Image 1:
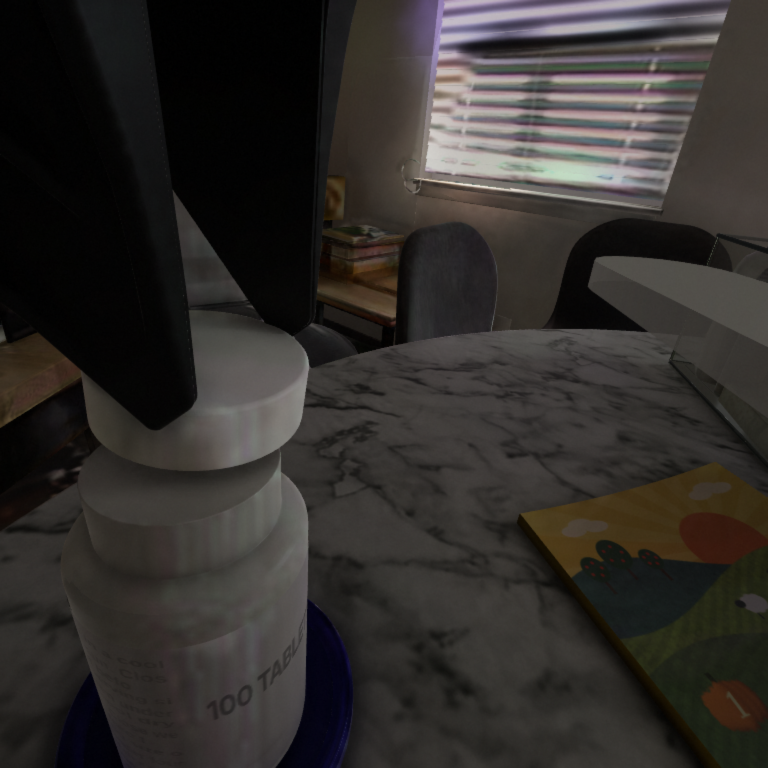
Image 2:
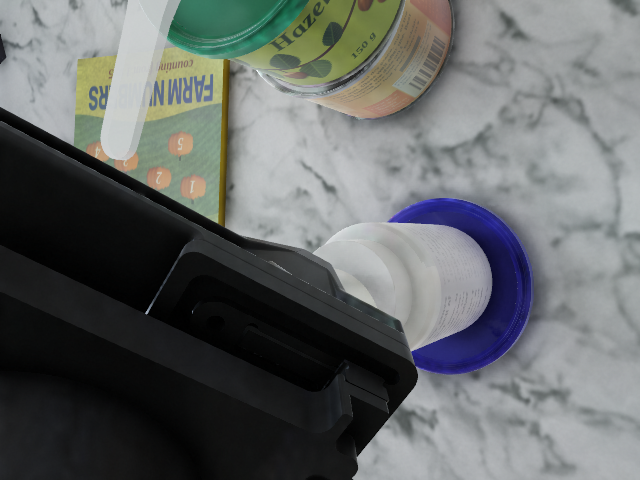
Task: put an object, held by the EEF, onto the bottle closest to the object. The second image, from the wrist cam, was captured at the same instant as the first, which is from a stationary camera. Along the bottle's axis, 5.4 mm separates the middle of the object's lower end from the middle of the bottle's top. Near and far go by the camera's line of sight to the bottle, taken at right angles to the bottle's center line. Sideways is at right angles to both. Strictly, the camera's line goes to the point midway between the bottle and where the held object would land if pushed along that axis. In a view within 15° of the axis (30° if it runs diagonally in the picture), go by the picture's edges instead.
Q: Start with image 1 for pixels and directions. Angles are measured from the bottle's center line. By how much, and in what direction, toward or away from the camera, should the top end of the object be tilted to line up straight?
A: 6° away from the camera
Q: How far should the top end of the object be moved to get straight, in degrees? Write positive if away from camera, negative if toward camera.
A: +6°
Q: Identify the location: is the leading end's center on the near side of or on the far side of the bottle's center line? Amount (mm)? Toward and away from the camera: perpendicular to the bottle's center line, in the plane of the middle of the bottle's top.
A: far side, 13 mm
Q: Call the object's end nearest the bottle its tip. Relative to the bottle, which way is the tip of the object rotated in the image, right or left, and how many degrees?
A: Left, 4 degrees
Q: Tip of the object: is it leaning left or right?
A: Left.
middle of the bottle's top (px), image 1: [185, 458]
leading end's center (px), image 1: [203, 406]
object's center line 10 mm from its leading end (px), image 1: [202, 370]
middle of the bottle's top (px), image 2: [344, 296]
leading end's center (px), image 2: [326, 333]
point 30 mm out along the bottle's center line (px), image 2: [297, 304]
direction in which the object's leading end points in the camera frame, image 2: [0.58, 0.08, 0.81]
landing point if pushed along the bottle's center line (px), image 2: [333, 331]
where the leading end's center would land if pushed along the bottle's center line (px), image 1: [205, 425]
